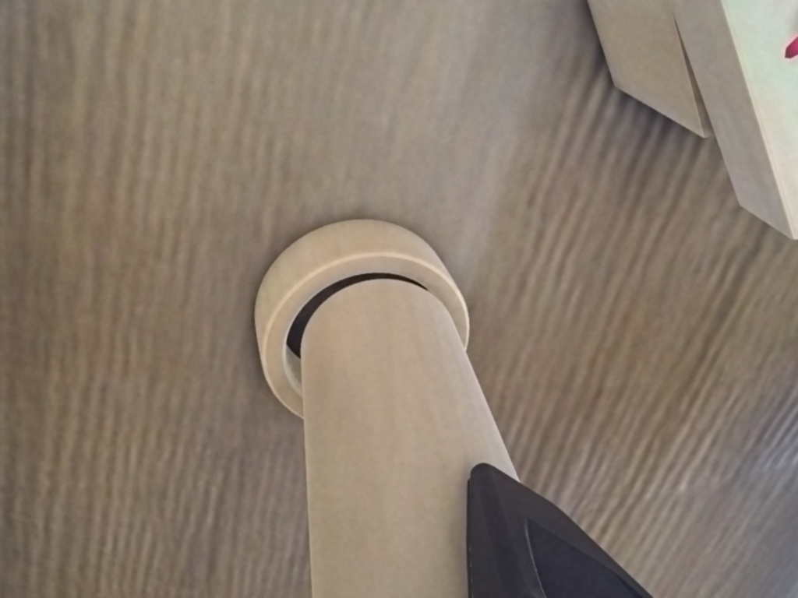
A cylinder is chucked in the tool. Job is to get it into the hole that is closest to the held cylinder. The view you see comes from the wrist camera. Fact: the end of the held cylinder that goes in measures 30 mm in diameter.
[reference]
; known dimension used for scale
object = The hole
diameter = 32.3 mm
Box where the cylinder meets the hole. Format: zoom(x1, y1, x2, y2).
zoom(230, 118, 710, 598)
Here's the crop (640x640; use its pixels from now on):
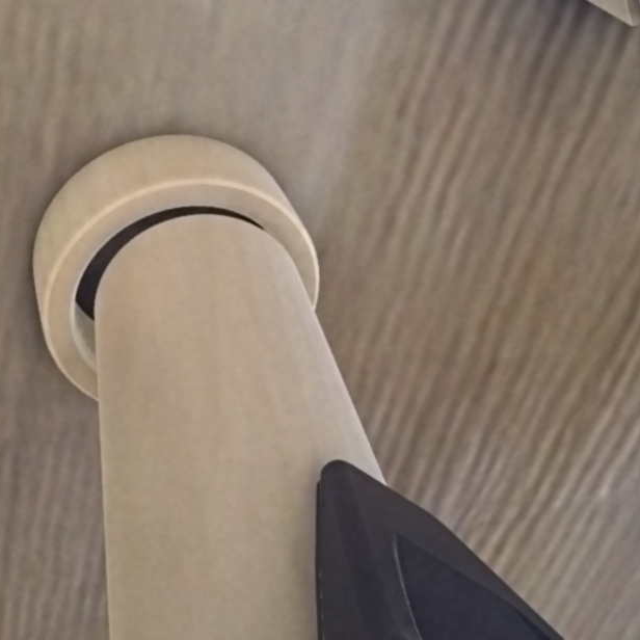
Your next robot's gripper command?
Swing the cylinder's tail end 5 deg right and 6 deg away from the camera, pivoting on its leading end. Move the cylinder 2 mm left and 2 mm away from the camera. Then guide it straight in.
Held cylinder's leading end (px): (199, 308)
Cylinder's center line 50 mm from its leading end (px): (256, 563)
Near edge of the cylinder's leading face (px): (166, 220)
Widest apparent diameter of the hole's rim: 226 px
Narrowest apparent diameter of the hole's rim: 182 px
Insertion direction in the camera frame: [-0.25, -0.50, 0.83]
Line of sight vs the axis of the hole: 37 deg
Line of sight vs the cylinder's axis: 31 deg
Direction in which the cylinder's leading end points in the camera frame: [-0.14, -0.45, 0.88]
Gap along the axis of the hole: 4 mm
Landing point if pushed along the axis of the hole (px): (193, 292)
